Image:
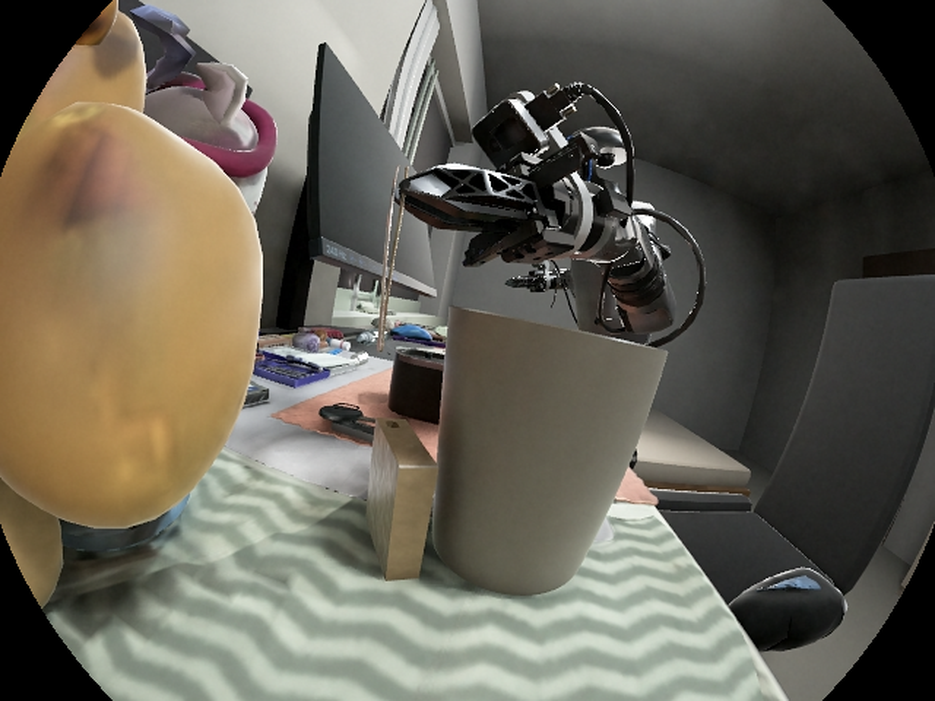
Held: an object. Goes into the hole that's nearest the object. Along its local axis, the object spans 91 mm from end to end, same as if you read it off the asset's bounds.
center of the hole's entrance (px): (392, 424)
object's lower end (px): (379, 351)
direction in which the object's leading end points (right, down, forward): [-0.05, 0.99, -0.11]
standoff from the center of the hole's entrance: 28.6 mm
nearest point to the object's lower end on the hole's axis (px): (402, 357)
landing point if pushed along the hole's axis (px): (370, 416)
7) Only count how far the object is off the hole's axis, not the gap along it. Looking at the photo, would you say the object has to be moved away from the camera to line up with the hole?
No
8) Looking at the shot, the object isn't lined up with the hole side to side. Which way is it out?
Left
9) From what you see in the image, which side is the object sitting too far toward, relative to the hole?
The left
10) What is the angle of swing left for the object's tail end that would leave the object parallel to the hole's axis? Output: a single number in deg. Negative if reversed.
-5
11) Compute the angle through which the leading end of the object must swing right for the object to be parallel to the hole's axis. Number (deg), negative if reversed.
-5
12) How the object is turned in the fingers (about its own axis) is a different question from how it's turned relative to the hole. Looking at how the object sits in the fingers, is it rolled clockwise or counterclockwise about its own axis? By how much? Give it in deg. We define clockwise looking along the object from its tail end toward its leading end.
Can't tell exactly from this view: probably between 24° clockwise and 22° counterclockwise. I'd look again from closer, or from another side.
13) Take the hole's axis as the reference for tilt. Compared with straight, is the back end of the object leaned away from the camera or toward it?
Away from the camera
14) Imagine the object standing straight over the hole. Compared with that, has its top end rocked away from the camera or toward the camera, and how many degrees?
Away from the camera, 14 degrees.
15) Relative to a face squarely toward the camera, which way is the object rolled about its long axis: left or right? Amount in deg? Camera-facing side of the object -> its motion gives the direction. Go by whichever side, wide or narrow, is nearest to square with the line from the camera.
Unclear from this view: probably between 15° left and 32° right. A closer look or another angle would help.
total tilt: 15°
